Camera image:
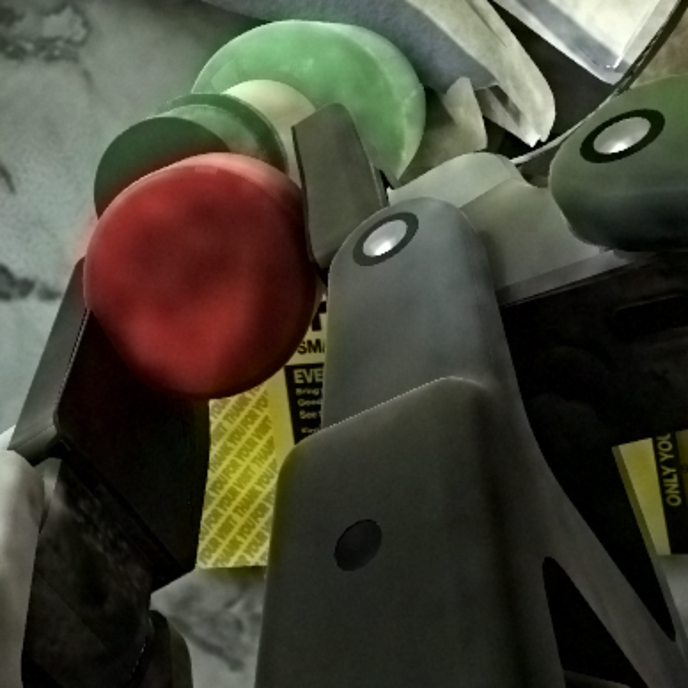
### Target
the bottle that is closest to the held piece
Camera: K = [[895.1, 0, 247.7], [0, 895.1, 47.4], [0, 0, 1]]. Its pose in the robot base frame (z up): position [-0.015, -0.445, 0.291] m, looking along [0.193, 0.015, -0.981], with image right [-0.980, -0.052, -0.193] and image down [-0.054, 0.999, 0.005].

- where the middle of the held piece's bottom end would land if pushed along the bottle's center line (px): (232, 246)
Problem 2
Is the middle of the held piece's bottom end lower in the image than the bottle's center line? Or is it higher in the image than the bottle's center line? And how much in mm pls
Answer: 6.2 mm lower
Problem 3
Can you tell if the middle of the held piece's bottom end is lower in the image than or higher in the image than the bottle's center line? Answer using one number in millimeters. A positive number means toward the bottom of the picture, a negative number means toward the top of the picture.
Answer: 6.2
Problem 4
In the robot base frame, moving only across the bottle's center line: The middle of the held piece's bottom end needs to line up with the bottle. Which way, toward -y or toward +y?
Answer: -y
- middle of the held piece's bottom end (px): (221, 257)
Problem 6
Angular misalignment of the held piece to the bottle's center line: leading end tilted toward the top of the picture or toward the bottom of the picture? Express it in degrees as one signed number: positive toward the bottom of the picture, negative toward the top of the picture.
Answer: 0.2
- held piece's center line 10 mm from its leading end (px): (201, 278)
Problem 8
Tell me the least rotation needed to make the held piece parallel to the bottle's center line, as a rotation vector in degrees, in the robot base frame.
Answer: [0, 0, 0]
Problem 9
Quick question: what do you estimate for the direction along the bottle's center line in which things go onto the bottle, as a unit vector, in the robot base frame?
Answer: [0.00, 0.00, -1.00]
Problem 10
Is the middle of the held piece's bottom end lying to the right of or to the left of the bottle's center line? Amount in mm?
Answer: 8.7 mm right
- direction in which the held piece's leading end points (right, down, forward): [0.19, 0.00, 0.98]
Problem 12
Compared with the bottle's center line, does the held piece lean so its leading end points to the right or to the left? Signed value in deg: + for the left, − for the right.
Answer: 0.0
